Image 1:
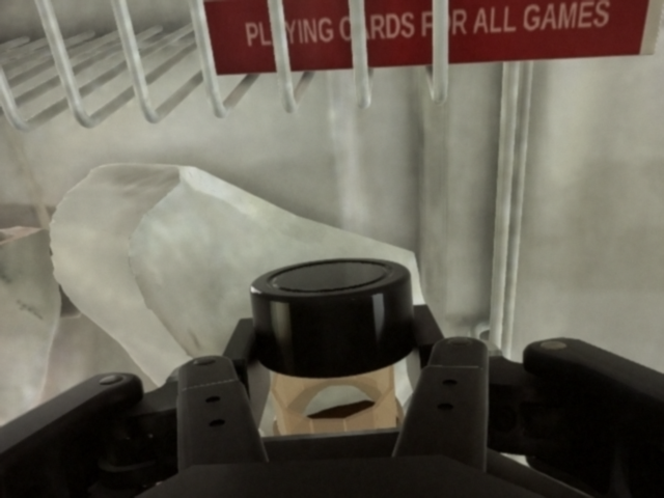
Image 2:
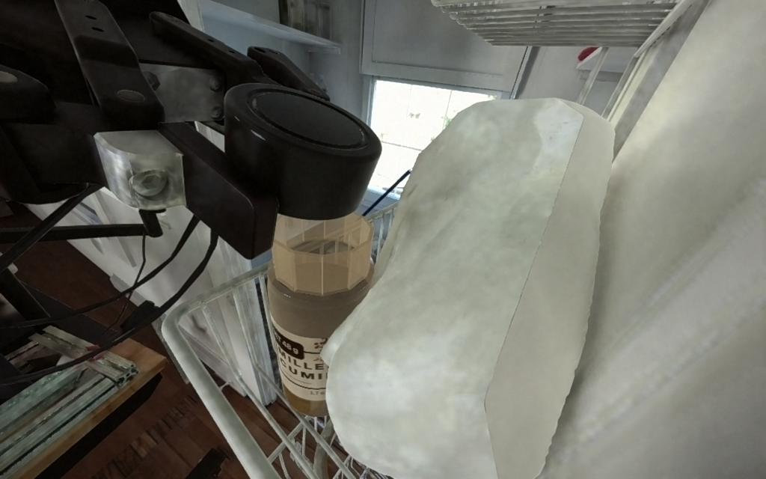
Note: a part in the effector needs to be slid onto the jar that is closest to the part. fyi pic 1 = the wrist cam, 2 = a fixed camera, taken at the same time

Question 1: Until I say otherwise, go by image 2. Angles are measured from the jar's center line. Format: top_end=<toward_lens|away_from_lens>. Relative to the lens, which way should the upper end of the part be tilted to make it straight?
top_end=away_from_lens

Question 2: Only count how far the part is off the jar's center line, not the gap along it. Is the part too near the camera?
No

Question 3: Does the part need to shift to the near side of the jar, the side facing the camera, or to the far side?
near

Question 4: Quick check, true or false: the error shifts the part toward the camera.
False

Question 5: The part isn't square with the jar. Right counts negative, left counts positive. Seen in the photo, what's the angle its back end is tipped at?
-13°

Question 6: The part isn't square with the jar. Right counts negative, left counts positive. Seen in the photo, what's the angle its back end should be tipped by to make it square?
13°

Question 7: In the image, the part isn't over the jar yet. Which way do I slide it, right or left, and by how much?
Right, 7 mm
